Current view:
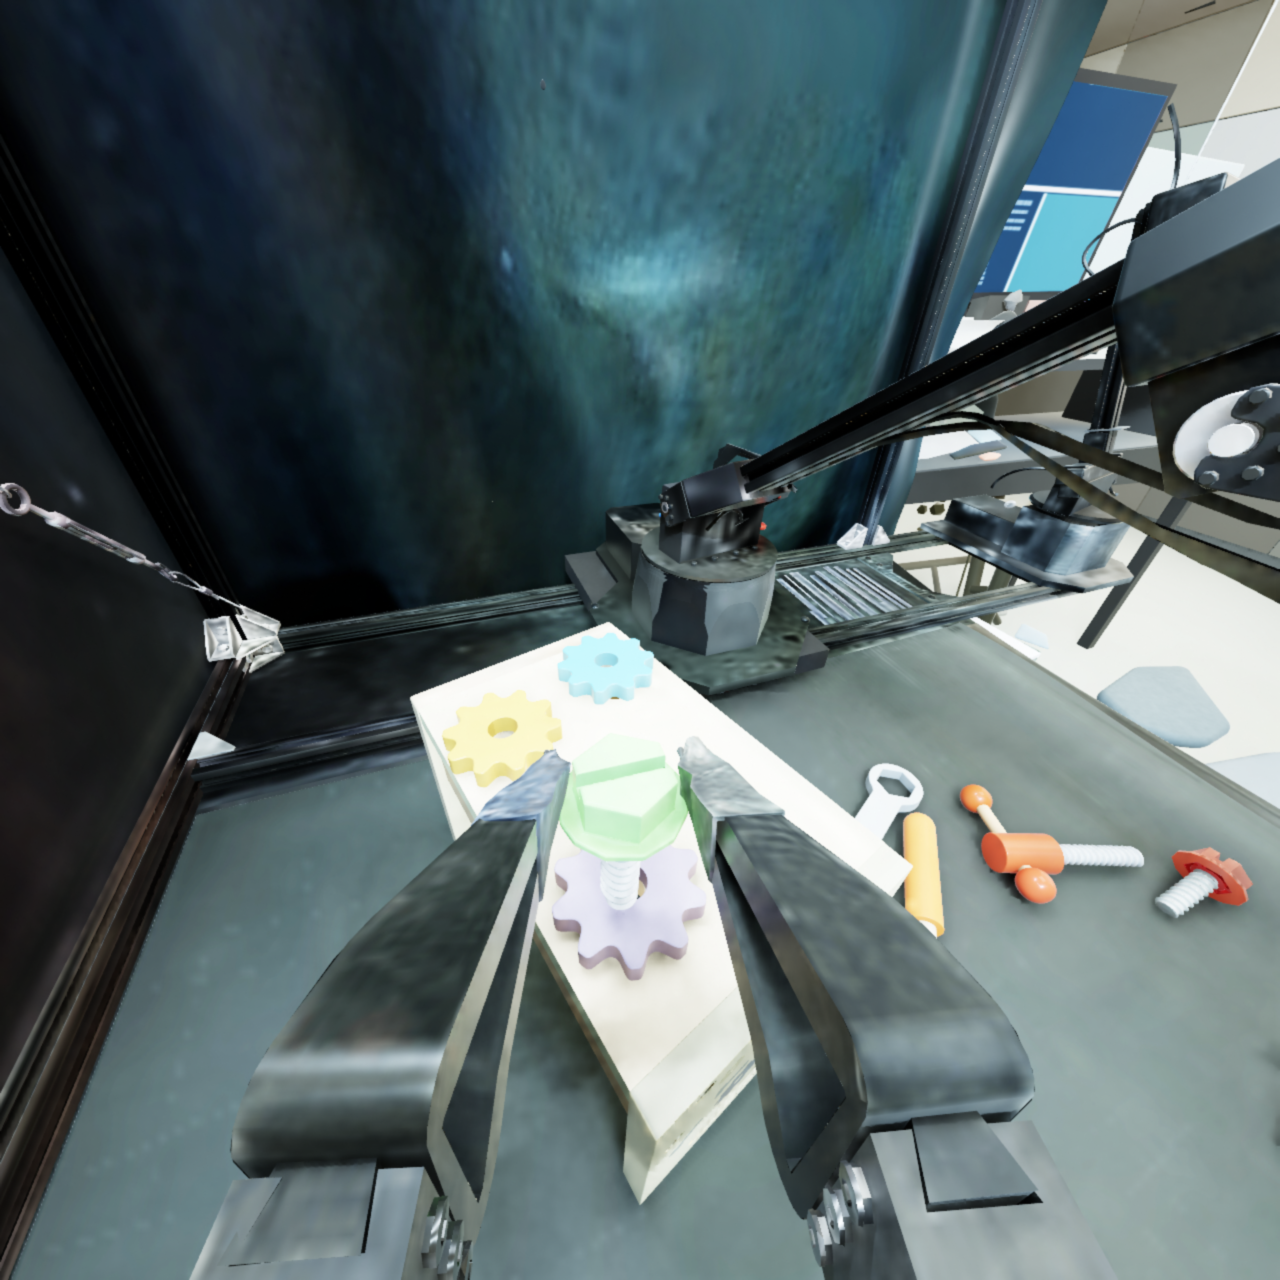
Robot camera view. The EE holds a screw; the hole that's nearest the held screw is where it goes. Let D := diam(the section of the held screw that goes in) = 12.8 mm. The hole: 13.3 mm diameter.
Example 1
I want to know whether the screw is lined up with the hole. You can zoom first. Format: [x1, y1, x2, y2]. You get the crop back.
[530, 780, 750, 1000]
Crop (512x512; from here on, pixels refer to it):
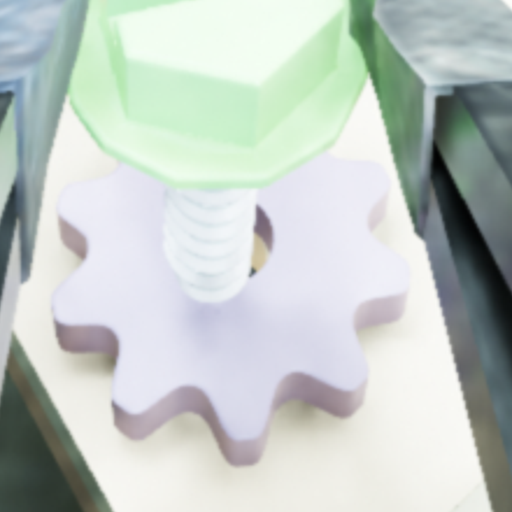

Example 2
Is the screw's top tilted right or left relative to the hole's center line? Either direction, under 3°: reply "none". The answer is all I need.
none

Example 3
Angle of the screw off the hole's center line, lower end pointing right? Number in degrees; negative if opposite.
-1.3

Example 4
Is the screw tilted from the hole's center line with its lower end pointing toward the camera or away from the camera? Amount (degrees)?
away, 0.3°

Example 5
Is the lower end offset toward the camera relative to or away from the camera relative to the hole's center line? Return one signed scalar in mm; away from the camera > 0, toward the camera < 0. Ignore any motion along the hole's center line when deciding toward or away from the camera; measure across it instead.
-8.9

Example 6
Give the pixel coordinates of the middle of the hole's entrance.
(228, 236)

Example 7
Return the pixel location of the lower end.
(211, 263)

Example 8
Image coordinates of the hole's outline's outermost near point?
(228, 281)

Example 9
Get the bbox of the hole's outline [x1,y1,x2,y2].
[184, 194, 273, 281]

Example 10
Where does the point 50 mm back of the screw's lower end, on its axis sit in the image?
(222, 35)

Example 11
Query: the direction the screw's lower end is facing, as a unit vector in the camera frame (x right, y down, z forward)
[-0.05, 0.81, 0.58]

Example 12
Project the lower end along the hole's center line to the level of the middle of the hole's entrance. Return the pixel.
(211, 297)

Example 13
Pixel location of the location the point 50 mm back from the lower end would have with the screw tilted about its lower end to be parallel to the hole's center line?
(212, 33)
